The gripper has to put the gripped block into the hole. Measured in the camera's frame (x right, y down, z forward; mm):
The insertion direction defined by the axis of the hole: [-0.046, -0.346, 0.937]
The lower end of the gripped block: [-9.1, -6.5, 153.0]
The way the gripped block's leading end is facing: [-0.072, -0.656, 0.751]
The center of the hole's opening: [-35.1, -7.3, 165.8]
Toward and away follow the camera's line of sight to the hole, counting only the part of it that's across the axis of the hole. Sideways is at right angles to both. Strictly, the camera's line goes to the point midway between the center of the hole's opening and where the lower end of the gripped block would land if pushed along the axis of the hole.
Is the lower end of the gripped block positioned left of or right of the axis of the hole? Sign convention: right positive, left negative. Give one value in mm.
+23.2
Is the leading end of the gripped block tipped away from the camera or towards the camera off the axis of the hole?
Towards
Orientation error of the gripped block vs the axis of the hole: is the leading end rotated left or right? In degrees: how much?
8 degrees left
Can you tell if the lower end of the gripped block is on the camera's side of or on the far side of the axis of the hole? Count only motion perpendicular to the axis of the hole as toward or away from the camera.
Camera's side
